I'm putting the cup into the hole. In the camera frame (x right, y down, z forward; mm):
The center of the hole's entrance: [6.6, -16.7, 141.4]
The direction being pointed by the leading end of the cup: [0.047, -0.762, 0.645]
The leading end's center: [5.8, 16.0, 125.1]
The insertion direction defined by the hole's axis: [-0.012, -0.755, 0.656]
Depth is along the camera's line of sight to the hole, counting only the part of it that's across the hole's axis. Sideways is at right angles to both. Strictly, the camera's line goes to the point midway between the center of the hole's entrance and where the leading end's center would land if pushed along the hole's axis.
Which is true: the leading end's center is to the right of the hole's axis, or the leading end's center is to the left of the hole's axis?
left
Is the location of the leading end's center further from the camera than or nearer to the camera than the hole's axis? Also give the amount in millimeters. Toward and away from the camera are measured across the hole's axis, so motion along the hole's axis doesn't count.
9.0 mm further
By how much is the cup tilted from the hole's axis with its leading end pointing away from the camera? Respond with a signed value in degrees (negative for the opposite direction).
0
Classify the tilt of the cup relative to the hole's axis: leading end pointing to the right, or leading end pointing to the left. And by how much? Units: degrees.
3 deg right
